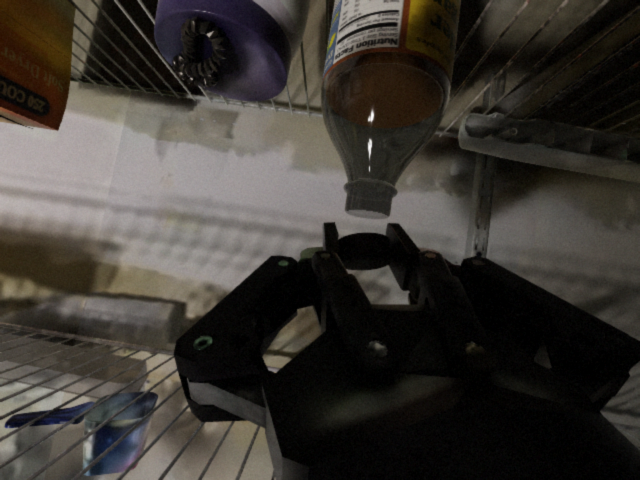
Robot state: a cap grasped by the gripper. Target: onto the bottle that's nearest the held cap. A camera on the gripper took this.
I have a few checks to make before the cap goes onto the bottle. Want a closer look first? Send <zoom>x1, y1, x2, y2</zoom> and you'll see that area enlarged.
<zoom>330, 180, 430, 280</zoom>
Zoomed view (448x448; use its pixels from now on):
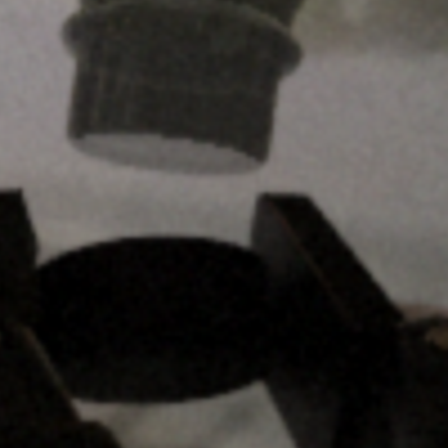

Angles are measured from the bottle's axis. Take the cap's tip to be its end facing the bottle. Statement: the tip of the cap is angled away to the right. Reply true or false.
false

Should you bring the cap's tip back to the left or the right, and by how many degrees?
The right, 12°

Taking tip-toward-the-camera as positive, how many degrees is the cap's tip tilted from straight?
-15 degrees

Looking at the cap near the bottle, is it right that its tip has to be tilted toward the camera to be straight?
Yes

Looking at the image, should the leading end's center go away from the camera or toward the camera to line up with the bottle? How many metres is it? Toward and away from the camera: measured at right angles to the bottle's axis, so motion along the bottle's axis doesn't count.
Can't tell exactly from this view: somewhere between 0.0180 m toward and 0.0050 m toward. I'd look again from closer, or from another side.

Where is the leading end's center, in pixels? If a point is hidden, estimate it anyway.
(146, 279)

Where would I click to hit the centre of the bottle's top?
(162, 157)

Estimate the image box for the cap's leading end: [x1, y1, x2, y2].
[27, 234, 268, 317]

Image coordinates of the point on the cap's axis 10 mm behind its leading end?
(151, 355)

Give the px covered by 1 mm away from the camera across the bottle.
1.6

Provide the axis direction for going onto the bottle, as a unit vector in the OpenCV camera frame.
[0.16, -0.98, 0.08]

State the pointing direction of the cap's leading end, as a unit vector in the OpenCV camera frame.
[-0.01, -0.93, 0.36]

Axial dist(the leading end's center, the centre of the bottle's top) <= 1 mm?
no

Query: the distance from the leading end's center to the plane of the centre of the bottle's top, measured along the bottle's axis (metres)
0.0144 m

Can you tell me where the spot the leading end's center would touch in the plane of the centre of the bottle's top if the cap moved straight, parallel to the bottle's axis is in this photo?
(163, 168)

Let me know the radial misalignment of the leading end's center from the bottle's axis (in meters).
0.0074 m
